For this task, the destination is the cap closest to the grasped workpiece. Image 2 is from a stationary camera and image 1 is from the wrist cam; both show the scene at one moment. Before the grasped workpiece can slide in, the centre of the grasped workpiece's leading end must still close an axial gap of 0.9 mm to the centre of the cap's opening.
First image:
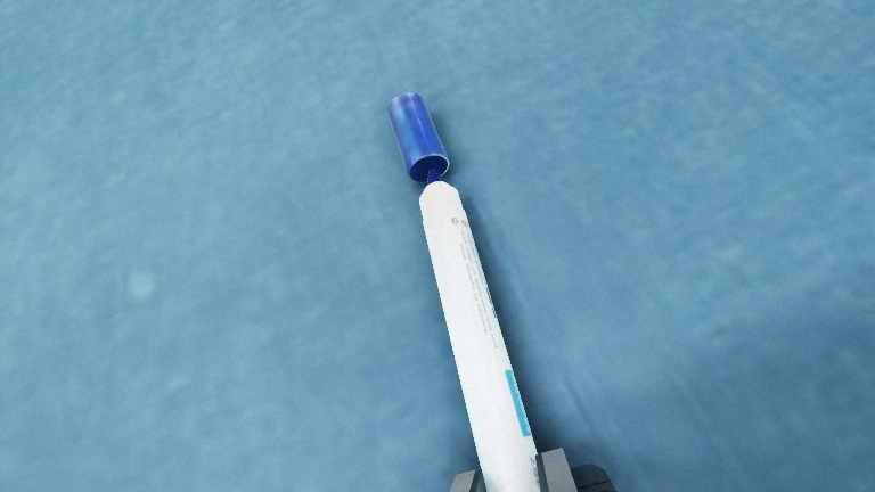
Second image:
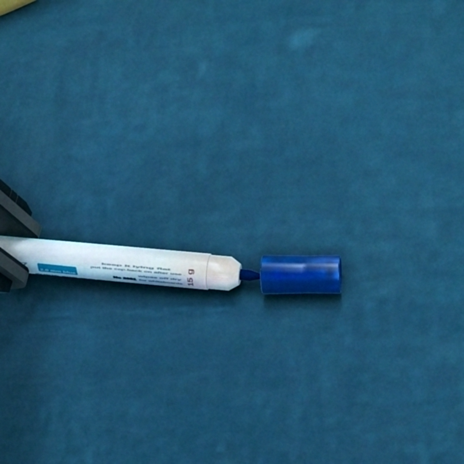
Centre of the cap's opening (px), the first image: (428, 169)
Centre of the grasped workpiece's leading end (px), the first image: (431, 170)
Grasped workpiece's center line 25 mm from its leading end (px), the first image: (447, 231)
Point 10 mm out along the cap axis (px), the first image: (437, 192)
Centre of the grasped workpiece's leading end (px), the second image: (260, 276)
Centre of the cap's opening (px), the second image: (262, 274)
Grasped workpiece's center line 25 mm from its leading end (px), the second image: (197, 270)
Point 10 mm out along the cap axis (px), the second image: (237, 274)
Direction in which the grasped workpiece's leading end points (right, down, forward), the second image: [0.98, 0.08, -0.15]
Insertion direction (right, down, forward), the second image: [0.98, -0.01, -0.18]
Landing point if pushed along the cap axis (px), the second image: (262, 276)
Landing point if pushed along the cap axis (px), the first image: (430, 168)
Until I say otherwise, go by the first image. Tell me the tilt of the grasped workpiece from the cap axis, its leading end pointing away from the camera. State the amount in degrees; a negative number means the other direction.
3
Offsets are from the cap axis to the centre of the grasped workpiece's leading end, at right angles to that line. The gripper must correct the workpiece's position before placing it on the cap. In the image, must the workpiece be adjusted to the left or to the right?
To the left
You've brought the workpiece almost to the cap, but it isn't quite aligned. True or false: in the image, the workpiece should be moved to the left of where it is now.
True
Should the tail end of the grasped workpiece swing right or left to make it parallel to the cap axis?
Right
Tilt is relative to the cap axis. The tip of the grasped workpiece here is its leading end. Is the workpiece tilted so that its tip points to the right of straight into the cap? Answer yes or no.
yes
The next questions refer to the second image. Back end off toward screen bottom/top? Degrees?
Toward screen top, 5°
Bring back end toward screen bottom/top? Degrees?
Toward screen bottom, 5°
